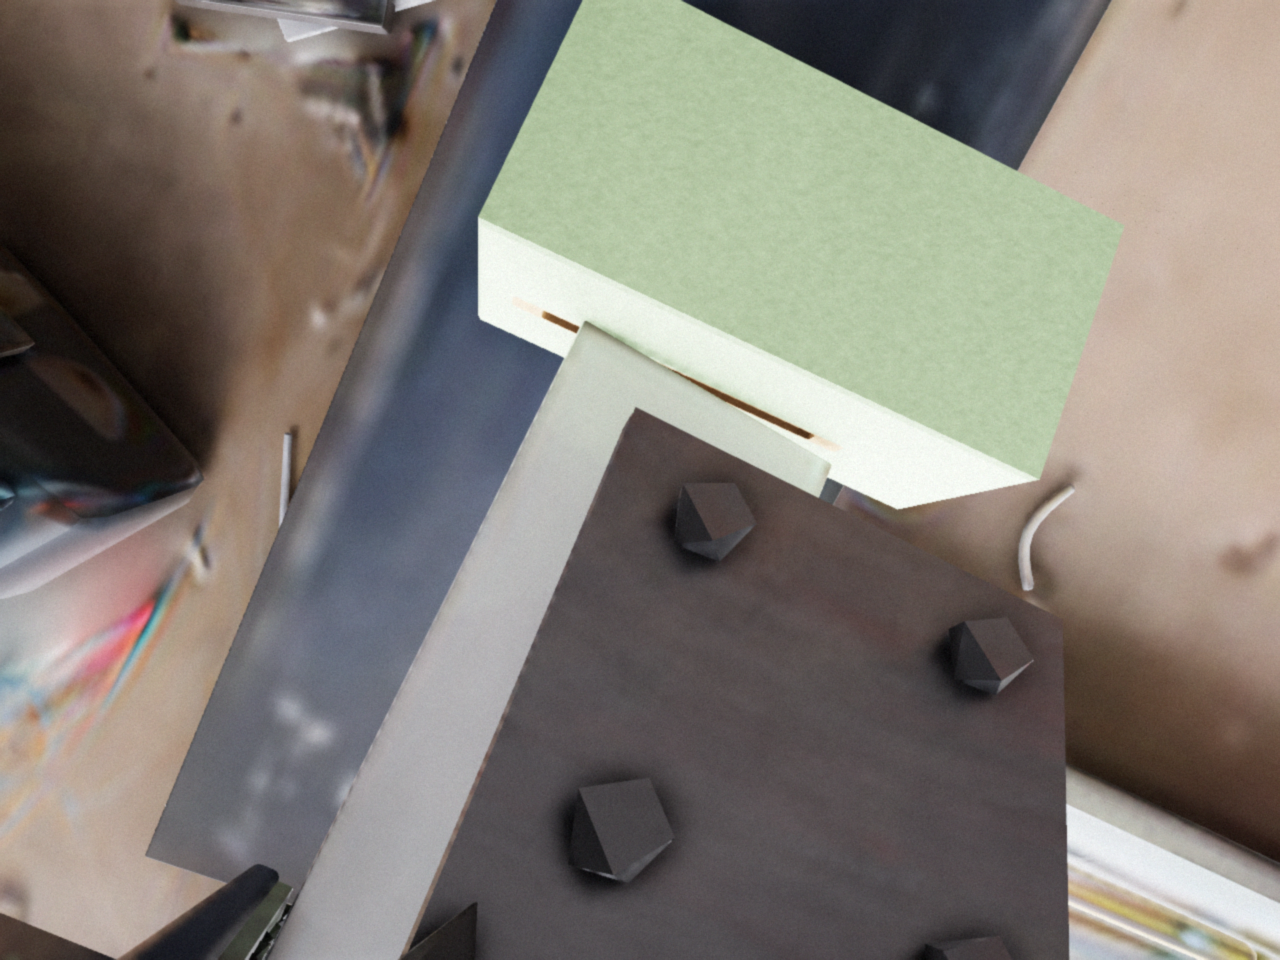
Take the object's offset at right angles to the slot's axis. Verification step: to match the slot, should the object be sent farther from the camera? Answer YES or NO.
YES
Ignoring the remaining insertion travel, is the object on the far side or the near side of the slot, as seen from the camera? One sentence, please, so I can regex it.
It is on the near side.
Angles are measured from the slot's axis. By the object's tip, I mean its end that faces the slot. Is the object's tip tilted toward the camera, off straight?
No.
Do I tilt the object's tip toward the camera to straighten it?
Yes.
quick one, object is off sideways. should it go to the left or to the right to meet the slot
to the left
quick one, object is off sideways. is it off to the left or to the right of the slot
to the right
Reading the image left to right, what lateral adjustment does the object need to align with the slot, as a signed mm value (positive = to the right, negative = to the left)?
-5 mm
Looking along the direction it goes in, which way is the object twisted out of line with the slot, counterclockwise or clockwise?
It's twisted 6.4° clockwise out of line.
